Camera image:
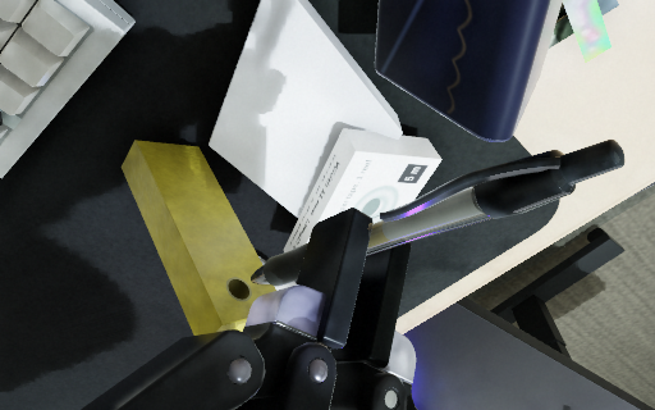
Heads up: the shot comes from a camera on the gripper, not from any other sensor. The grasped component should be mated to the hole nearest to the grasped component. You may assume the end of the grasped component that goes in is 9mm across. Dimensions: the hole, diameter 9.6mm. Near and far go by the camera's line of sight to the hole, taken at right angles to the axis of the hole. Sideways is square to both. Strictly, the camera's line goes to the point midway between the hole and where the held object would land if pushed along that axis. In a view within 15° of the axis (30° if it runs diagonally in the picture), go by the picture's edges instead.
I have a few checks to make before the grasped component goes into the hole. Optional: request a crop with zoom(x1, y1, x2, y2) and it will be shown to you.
zoom(190, 180, 320, 310)
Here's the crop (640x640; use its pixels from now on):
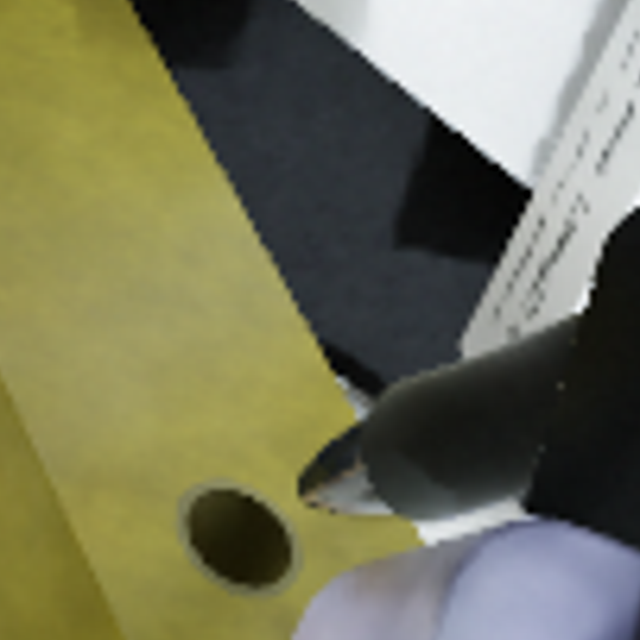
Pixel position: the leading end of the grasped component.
[316, 486]
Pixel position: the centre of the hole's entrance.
[239, 537]
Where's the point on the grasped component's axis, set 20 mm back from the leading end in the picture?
[438, 445]
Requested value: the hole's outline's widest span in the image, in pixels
118
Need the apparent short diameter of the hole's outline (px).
84
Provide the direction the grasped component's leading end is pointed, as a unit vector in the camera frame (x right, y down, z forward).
[-0.58, 0.28, 0.77]
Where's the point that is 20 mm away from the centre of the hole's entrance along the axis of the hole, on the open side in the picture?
[363, 394]
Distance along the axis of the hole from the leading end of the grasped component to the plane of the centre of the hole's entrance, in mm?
6.6 mm
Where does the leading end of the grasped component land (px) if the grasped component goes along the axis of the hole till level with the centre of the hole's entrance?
[277, 531]
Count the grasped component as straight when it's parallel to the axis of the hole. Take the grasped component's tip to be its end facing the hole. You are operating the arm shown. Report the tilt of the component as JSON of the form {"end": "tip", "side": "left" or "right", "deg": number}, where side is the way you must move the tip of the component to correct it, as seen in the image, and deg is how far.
{"end": "tip", "side": "right", "deg": 14}
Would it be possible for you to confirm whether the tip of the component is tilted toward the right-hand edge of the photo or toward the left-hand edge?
It is tilted toward the left-hand edge.
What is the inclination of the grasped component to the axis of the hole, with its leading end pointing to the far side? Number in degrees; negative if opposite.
23
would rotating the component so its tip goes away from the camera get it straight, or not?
no
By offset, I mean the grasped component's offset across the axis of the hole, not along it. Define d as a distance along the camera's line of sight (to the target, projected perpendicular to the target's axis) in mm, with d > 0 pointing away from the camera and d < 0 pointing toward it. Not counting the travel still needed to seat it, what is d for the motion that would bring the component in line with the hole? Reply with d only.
-3.3
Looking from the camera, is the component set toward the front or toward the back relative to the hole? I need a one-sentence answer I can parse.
It is set toward the back.
